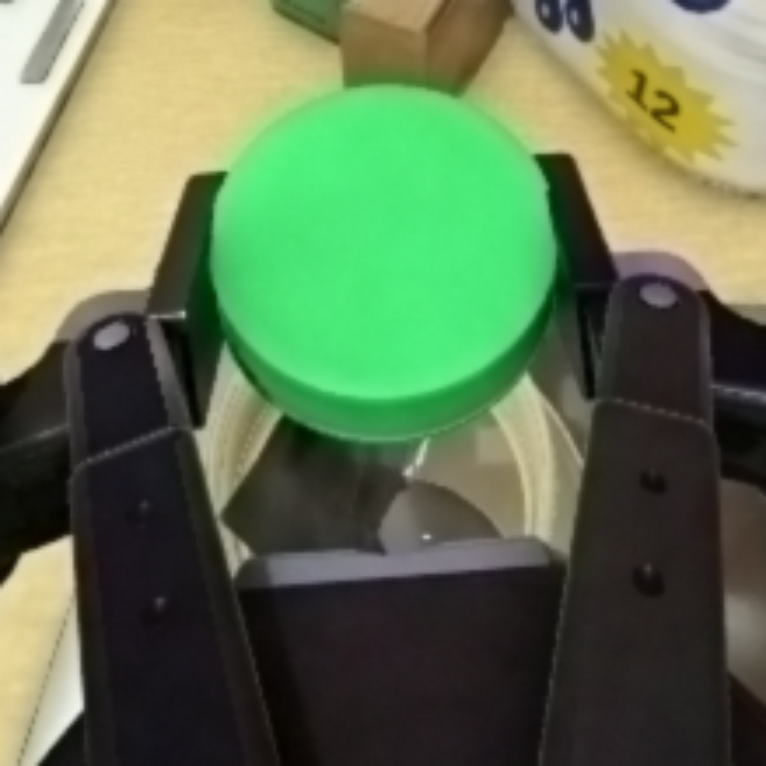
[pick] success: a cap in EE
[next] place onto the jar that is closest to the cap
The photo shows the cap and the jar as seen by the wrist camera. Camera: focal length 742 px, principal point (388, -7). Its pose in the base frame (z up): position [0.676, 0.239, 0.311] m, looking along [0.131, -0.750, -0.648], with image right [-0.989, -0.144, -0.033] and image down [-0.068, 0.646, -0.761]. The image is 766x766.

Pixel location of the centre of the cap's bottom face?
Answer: (385, 256)
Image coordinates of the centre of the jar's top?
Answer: (379, 439)
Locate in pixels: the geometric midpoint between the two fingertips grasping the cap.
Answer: (382, 200)
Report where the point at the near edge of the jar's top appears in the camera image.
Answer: (396, 667)
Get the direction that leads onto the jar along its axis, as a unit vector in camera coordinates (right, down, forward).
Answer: [0.03, 0.76, 0.65]
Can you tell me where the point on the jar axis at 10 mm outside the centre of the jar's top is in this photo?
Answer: (376, 413)
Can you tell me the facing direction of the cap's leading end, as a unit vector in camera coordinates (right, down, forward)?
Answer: [0.03, 0.76, 0.65]
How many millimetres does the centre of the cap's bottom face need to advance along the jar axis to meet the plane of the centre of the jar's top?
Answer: 5 mm
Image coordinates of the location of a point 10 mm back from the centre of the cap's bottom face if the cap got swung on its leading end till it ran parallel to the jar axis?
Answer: (383, 224)
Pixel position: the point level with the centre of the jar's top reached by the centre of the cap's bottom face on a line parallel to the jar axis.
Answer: (386, 271)
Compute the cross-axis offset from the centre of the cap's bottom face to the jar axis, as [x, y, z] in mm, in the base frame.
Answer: [-3.0, 27.3, 0.0]
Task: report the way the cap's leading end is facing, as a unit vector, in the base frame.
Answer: [0.00, -0.01, -1.00]
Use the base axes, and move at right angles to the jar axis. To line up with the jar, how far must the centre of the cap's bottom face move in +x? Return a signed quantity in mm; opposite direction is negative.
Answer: -3
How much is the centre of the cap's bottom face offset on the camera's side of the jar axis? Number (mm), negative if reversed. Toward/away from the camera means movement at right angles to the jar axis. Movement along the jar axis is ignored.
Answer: -27
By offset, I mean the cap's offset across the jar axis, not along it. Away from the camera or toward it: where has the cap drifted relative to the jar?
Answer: Away from it
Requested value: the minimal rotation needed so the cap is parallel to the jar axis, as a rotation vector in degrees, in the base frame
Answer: [0, 0, 0]
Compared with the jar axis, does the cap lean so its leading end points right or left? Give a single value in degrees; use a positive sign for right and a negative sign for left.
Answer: 0
